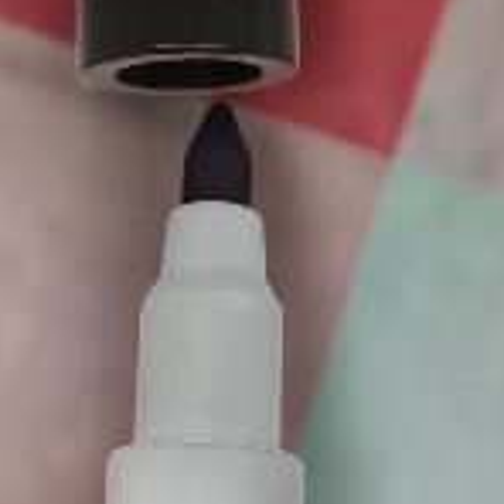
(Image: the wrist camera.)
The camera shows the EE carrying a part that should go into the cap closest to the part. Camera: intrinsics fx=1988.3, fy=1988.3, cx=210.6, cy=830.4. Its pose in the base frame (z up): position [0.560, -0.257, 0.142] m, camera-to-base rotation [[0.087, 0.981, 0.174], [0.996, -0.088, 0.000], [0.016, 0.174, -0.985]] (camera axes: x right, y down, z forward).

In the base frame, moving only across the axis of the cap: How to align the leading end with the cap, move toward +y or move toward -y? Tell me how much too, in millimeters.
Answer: -y, 2.3 mm

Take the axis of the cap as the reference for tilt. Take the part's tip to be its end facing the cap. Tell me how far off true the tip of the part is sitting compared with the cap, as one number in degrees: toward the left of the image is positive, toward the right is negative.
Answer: -3°

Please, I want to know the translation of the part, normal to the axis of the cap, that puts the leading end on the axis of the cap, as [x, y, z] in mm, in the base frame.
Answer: [-0.1, -2.3, 0.0]

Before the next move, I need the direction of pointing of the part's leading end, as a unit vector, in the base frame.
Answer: [-0.98, 0.13, -0.15]

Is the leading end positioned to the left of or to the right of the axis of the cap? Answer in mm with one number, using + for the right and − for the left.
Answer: 2.3

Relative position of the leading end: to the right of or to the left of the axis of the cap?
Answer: Right
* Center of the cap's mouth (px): x=188, y=74
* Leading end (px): x=220, y=104
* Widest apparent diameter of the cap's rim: 147 px
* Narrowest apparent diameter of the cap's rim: 29 px
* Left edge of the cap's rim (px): x=114, y=76
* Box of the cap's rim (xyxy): [115, 59, 262, 89]
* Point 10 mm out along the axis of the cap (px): x=192, y=214
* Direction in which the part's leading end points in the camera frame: [0.04, -1.00, -0.02]
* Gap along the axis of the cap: 2.2 mm
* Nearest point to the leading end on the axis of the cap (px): x=189, y=105
